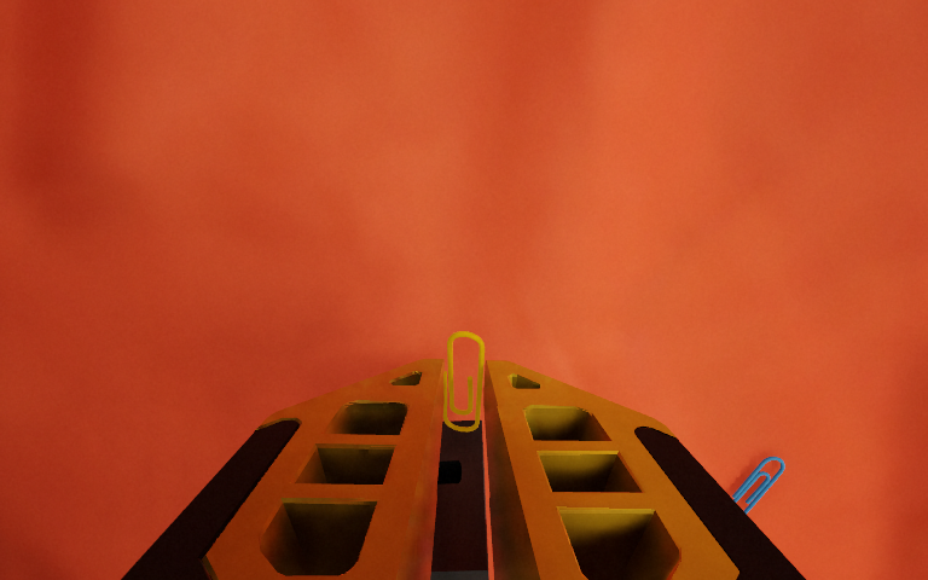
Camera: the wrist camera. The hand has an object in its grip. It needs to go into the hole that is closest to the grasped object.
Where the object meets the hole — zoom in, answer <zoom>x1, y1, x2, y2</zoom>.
<zoom>340, 280, 560, 500</zoom>
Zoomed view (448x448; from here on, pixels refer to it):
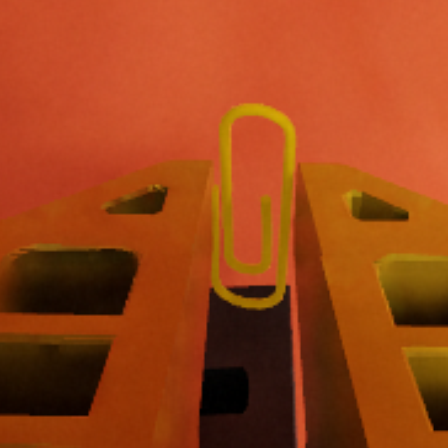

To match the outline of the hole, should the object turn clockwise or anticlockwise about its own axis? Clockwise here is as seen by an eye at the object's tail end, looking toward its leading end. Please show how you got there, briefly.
Across its leading end, its midline runs from (221, 301) to (274, 310)
Matched to the hole, that would run from (220, 306) to (274, 306)
So it's rolled about 10° clockwise
So: Anticlockwise

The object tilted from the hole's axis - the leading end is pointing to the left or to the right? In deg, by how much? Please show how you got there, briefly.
Leading end at (247, 306)
30 mm back along its center line: (248, 138)
If it were straight, that would be at (230, 136)
The difference has a component of 16.9 px to the right
At about 10.04 px/mm, that's 16.9 / 10.04 = 1.7 mm
Its tail end leans asin(1.7 / 30) = 3° that way, so its leading end points to the left
So: Left, 3°

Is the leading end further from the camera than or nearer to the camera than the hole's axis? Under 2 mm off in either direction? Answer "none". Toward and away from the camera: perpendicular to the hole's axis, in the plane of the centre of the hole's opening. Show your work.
Leading end at (247, 306), hole at (194, 391)
Gap along the axis ≈ 15.7 mm
Pushed straight in, it lands at (254, 373)
Its miss has a component of 7.7 px further from the camera
Scale that way ≈ 7.18 px/mm
Offset = 7.7 / 7.18 = 1.1 mm
So: none

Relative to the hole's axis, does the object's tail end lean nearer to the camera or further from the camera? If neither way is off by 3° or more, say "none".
none

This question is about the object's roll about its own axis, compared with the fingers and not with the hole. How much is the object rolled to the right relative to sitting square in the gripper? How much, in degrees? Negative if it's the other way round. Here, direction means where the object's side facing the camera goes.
-10

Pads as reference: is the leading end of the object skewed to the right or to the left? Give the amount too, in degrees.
Right, 1°

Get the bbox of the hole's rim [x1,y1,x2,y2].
[138, 366, 249, 417]

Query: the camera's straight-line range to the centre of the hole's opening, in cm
12.7 cm

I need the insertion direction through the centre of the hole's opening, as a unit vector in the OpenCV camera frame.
[0.05, 0.77, 0.64]

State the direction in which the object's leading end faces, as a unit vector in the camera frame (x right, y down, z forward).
[-0.01, 0.76, 0.65]

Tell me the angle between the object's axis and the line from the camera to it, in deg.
32°
